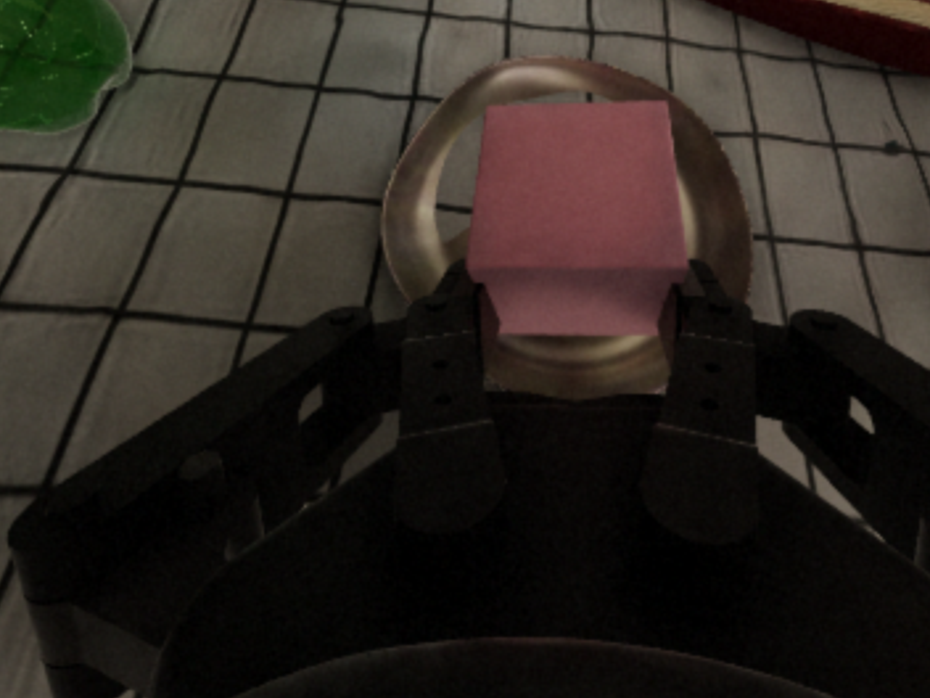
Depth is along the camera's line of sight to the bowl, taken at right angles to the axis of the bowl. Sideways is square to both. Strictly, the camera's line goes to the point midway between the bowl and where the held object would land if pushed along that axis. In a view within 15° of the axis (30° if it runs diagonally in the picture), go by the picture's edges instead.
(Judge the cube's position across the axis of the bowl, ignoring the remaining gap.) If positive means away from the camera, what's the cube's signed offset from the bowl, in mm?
-23.1 mm

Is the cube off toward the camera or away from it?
toward

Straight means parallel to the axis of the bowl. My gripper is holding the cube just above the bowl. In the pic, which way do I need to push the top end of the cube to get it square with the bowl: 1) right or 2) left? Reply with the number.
1

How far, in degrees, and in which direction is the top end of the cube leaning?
14° to the left
